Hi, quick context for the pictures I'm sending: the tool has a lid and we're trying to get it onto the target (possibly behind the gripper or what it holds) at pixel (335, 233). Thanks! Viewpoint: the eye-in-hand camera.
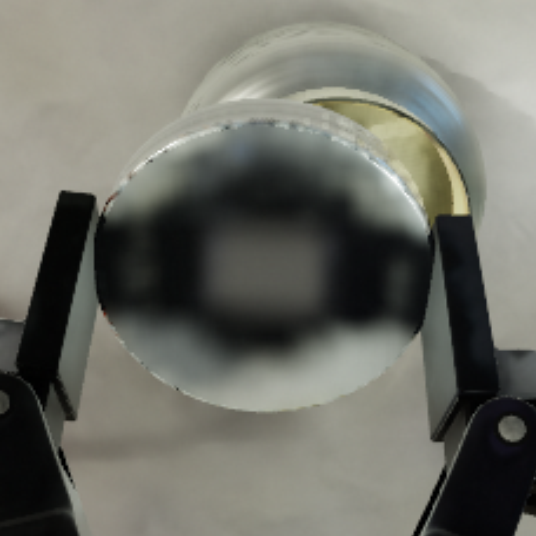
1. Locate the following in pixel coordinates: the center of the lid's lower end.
(265, 250)
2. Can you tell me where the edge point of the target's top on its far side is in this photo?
(347, 354)
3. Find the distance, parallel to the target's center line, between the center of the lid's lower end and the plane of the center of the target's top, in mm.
11 mm
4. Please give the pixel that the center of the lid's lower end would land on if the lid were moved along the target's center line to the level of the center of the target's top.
(265, 231)
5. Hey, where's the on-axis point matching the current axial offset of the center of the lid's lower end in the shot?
(340, 252)
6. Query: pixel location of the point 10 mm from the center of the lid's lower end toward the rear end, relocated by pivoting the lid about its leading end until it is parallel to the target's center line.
(265, 269)
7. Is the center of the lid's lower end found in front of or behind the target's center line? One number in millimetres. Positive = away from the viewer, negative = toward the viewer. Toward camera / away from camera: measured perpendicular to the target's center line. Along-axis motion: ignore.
-2
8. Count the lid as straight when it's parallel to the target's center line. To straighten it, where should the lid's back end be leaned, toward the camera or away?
It should be leaned toward the camera.
